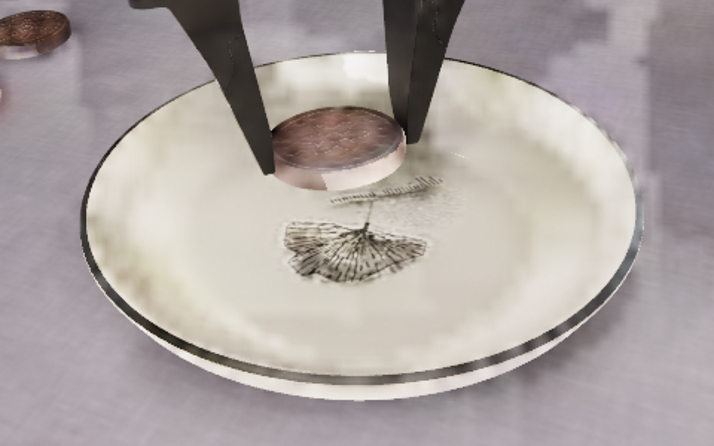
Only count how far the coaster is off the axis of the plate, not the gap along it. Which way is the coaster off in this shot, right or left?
It's off to the left.
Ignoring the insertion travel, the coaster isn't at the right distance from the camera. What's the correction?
Bring it closer to the camera.
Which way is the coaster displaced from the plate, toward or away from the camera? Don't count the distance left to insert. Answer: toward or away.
away
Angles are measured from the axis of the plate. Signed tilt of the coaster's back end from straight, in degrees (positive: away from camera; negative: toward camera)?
+4.0°
